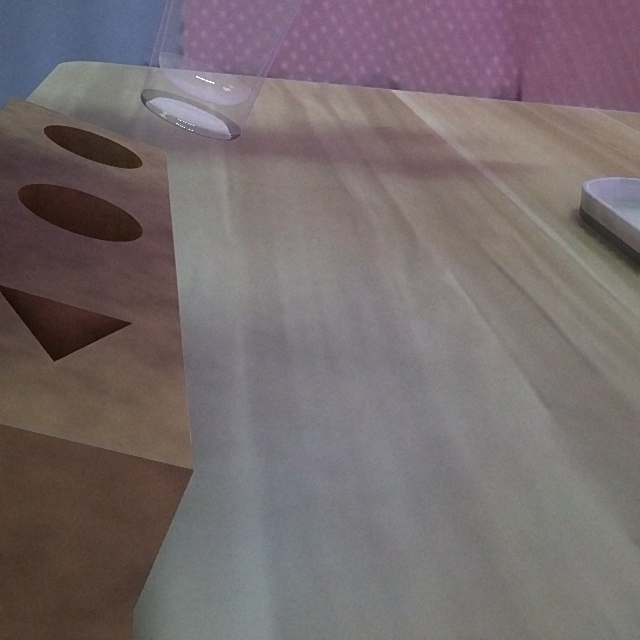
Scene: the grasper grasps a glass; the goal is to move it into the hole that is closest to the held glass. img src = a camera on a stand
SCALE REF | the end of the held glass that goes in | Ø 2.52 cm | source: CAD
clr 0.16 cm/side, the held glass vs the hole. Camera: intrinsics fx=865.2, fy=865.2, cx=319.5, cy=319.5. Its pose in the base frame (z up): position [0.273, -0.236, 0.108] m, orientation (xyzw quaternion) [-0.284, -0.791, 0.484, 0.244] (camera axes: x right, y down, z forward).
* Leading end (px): (189, 120)
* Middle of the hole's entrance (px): (82, 211)
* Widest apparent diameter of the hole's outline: 131 px
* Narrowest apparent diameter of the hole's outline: 42 px
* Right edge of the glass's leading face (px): (238, 139)
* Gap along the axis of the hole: 26.7 mm
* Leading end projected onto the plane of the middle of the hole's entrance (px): (151, 223)
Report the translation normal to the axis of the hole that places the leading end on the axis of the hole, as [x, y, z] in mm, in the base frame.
[17.2, -2.3, 4.6]
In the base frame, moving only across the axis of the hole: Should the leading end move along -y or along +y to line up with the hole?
-y
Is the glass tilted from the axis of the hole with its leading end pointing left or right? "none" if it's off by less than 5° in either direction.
none
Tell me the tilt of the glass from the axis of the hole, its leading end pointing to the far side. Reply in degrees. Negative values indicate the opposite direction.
2
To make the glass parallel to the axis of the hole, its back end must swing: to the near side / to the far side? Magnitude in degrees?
Far side, 2°
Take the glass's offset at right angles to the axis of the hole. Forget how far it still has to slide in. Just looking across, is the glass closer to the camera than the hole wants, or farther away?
farther away
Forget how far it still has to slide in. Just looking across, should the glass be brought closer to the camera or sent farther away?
closer
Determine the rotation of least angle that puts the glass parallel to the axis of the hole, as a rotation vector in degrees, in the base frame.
[1, -1, 0]
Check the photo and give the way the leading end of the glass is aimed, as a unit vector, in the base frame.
[0.22, -0.19, -0.96]
